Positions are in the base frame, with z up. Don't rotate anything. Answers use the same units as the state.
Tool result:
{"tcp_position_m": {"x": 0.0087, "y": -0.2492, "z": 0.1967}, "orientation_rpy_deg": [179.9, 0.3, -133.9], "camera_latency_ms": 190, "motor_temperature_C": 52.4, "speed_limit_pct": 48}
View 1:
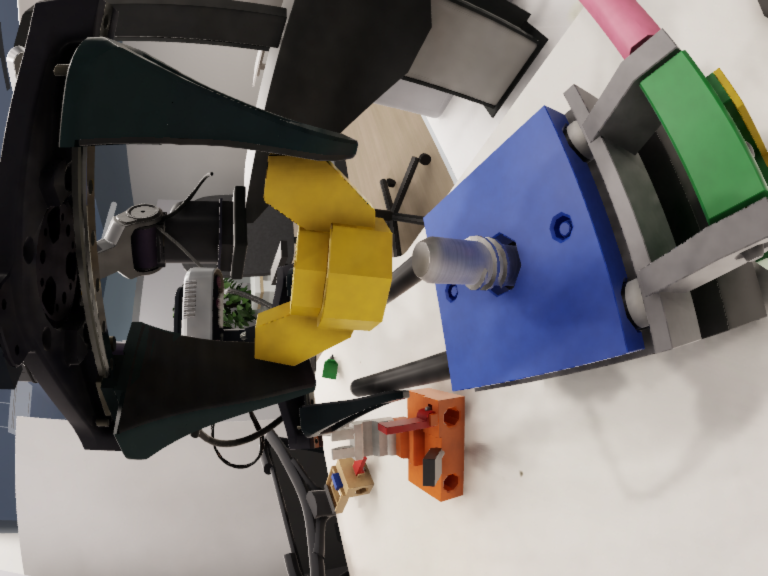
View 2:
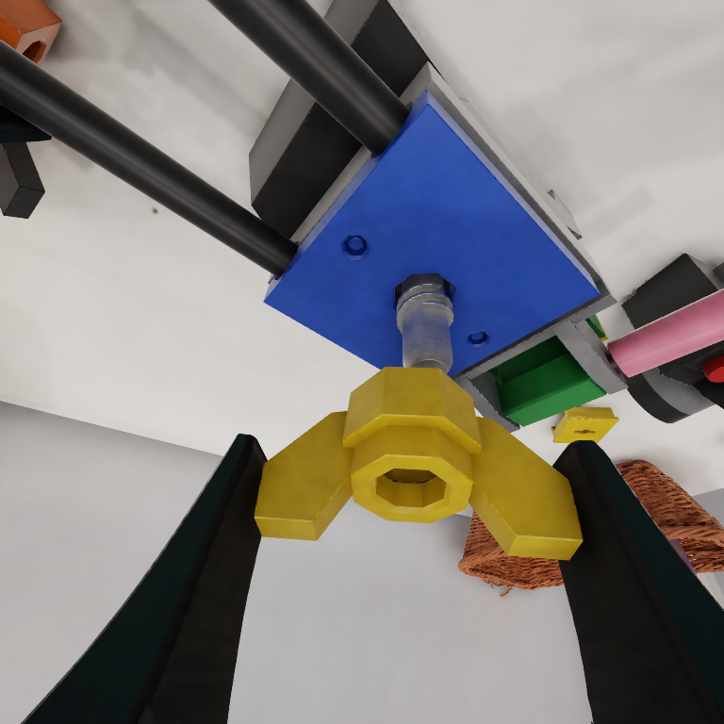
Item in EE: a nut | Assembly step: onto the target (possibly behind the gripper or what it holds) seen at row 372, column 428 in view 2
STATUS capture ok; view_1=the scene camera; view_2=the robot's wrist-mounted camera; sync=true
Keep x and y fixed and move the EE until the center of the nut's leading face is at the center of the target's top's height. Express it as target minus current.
{"x": 0.0000, "y": 0.0000, "z": -0.0140}
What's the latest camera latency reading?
190 ms
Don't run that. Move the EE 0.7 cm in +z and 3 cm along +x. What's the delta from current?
{"x": 0.0300, "y": 0.0000, "z": 0.0070}
